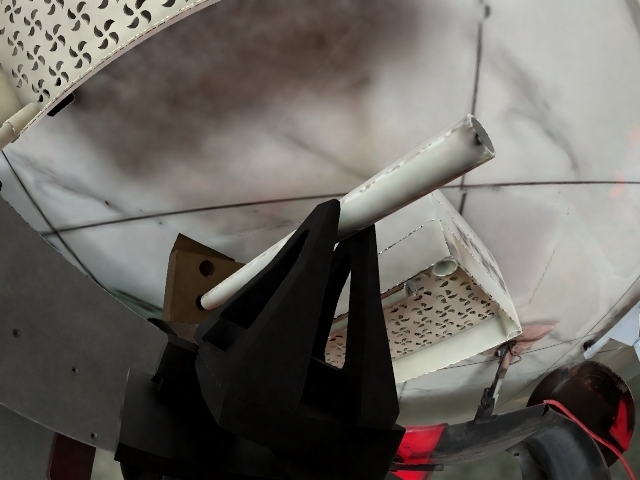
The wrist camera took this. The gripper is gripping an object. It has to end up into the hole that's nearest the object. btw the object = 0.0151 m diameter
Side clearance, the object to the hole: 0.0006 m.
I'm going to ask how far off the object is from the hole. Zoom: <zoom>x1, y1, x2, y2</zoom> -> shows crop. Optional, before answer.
<zoom>170, 260, 270, 360</zoom>
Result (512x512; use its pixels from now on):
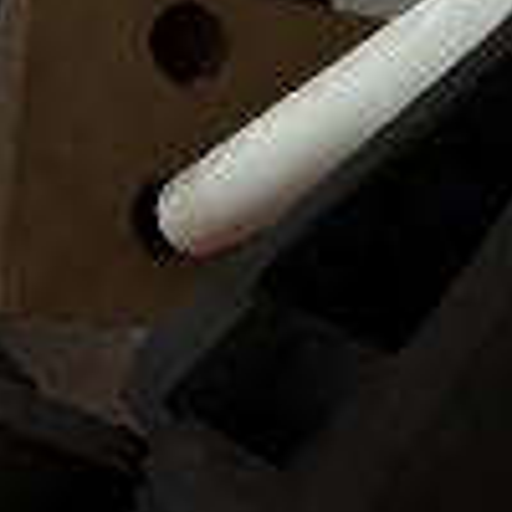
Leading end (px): [196, 214]
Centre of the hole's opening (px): [172, 218]
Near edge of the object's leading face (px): [157, 218]
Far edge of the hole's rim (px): [211, 214]
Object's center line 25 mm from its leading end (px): [238, 188]
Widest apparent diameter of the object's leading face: 84 px
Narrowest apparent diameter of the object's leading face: 77 px
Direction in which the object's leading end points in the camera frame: [-0.59, 0.34, 0.73]
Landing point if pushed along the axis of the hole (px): [169, 217]
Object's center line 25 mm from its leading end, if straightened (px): [247, 209]
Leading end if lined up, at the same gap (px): [199, 215]
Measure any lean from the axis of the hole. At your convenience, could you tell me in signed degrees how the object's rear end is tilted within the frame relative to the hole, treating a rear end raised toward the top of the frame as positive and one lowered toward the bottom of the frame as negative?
+8°
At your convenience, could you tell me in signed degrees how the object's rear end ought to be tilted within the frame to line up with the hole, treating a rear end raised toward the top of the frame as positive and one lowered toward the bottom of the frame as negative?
-8°
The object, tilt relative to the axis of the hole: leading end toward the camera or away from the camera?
Away
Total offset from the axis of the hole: 0.6 mm
